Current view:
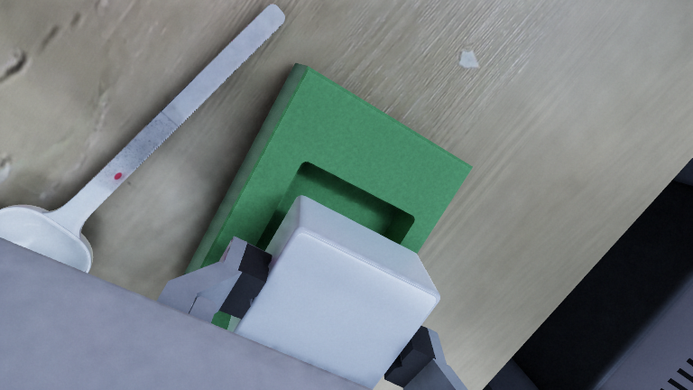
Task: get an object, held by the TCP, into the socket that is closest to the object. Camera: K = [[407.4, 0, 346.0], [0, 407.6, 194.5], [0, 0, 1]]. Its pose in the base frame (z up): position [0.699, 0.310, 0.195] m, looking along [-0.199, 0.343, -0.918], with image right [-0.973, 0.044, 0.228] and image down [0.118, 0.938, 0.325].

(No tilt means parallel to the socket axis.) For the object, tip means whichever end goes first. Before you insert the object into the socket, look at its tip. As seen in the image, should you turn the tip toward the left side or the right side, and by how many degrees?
The left side, 7 degrees

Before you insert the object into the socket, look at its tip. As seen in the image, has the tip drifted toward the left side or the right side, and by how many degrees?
The right side, 7 degrees

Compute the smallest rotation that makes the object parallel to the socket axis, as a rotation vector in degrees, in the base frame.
[1, -8, 0]

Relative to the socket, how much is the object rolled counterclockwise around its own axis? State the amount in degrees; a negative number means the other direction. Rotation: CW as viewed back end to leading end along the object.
0

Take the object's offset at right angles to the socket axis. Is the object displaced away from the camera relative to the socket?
Yes

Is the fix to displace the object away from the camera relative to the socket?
No

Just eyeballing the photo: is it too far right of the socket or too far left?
It's too far left.

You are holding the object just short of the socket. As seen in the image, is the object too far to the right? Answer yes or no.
No

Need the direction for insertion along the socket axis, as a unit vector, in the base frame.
[0.00, 0.00, -1.00]

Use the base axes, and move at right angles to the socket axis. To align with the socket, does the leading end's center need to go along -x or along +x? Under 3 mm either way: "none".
-x

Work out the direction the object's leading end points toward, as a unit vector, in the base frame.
[-0.13, -0.01, -0.99]

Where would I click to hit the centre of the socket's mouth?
[329, 247]

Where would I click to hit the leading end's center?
[326, 280]

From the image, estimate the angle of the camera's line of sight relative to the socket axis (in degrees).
29

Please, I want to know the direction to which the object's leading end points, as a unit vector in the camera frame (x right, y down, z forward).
[-0.10, -0.35, 0.93]

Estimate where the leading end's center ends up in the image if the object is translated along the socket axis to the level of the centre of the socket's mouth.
[321, 265]
